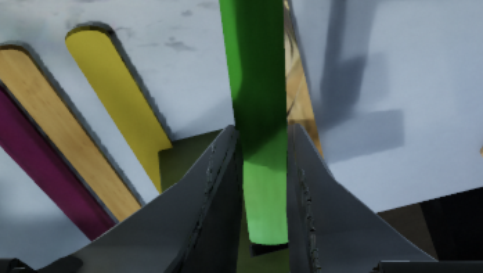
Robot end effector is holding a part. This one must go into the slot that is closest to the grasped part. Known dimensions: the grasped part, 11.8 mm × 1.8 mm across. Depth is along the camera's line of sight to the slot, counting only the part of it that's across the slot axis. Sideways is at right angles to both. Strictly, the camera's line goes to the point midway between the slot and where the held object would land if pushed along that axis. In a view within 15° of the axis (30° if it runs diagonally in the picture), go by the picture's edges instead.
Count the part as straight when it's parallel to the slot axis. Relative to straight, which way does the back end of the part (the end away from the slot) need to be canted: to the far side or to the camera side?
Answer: Far side
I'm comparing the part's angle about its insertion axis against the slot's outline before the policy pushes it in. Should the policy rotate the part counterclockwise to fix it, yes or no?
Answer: Yes.
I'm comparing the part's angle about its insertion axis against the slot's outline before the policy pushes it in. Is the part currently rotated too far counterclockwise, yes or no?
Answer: No.
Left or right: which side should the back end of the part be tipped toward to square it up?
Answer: Left
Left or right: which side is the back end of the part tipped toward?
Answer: Right
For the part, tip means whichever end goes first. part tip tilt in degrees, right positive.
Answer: -6.3
